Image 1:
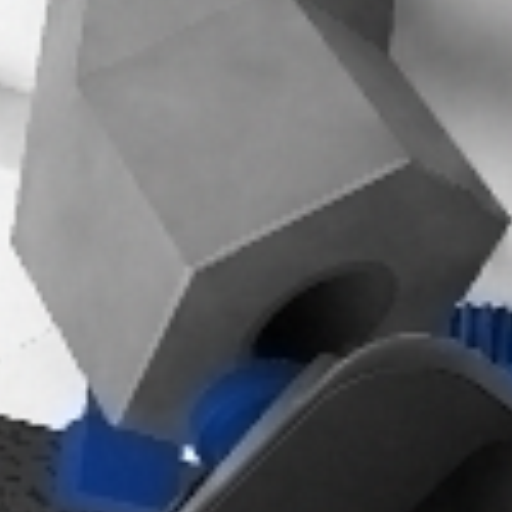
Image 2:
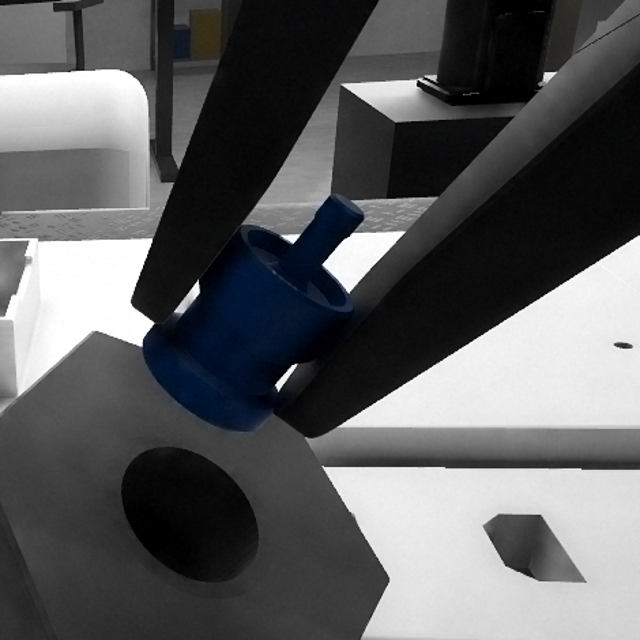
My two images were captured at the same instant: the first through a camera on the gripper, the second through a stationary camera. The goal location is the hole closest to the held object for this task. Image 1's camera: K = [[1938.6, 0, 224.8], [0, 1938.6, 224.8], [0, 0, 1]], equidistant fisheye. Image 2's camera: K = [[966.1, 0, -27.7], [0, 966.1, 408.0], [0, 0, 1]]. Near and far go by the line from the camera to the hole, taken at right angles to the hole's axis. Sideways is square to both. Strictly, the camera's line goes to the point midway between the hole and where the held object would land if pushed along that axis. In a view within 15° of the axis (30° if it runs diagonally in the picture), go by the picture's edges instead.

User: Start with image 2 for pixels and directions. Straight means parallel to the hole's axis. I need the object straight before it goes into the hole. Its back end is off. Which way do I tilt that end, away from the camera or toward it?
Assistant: Toward the camera.

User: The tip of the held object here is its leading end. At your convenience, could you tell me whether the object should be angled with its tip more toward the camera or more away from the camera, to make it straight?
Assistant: Away

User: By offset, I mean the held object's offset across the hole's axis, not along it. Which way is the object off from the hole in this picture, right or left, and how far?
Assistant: Left, 8.1 mm

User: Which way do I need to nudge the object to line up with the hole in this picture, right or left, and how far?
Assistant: Right, 8.1 mm

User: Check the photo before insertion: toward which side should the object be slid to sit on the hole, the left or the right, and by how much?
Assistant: The right, 8.1 mm

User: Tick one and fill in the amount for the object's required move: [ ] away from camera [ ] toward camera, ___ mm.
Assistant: Toward camera, 7.3 mm
